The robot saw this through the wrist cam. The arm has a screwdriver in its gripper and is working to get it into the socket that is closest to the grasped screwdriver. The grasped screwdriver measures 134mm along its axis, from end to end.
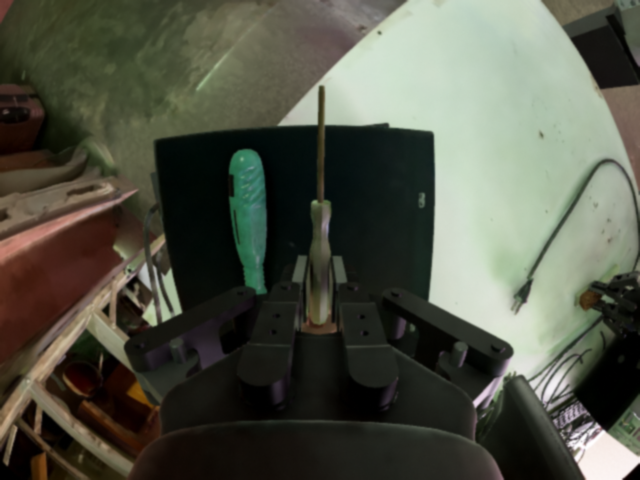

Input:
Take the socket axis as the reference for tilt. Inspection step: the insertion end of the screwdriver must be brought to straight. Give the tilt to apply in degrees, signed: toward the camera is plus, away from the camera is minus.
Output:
7.9°

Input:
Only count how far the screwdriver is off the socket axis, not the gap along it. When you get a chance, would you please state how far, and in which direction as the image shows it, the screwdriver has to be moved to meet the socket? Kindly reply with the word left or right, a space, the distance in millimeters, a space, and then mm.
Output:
left 1.6 mm
